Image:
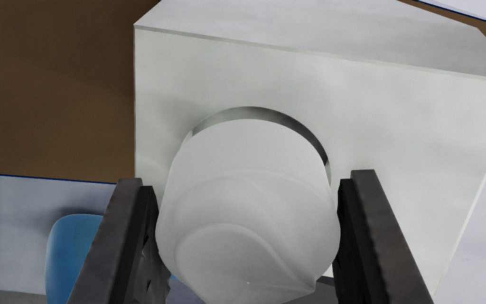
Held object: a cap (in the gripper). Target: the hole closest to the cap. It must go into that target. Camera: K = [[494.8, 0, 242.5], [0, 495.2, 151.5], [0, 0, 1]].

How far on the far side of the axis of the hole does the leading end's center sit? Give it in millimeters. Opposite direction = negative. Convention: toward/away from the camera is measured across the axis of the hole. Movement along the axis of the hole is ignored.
-5
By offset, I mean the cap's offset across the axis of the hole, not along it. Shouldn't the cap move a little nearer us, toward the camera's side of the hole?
No
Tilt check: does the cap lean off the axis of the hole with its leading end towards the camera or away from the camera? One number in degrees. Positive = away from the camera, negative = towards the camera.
-3
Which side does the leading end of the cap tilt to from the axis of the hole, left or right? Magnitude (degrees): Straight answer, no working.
9° left
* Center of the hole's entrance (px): x=252, y=177
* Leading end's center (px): x=247, y=186
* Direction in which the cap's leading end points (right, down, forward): [0.00, -0.58, 0.82]
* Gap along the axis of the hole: 11 mm
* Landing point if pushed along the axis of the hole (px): x=254, y=157
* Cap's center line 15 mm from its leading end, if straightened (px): x=236, y=234
